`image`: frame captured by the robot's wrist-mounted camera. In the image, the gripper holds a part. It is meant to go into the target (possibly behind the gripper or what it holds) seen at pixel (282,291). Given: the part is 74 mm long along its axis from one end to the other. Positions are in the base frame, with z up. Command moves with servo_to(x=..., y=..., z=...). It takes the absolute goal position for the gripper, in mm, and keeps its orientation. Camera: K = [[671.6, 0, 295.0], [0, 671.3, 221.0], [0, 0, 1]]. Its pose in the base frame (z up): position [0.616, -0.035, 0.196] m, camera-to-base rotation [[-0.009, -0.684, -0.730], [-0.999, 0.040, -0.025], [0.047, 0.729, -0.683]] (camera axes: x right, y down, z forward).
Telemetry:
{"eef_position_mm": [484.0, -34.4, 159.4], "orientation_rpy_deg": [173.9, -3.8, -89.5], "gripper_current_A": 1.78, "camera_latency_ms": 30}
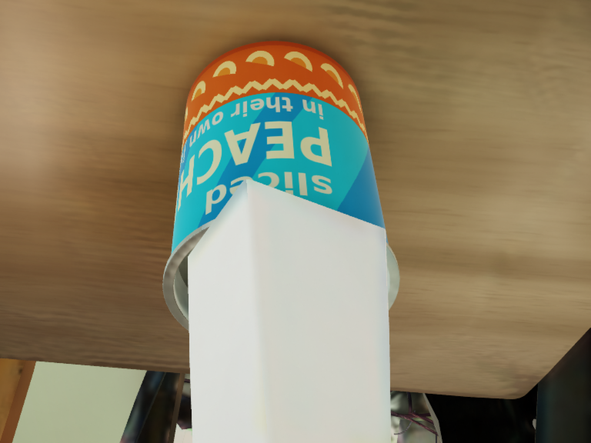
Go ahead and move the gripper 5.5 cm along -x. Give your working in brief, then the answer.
Now at [484.0, -34.4, 159.4]
Move by [-55.0, 0.0, 0.0]
x: 484.0 - 55.0 = 429.0
y: -34.4 + 0.0 = -34.4
z: 159.4 + 0.0 = 159.4
=> servo_to(x=429.0, y=-34.4, z=159.4)
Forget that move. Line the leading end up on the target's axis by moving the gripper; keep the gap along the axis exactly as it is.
servo_to(x=451.2, y=-33.8, z=159.4)
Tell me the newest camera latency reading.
30 ms
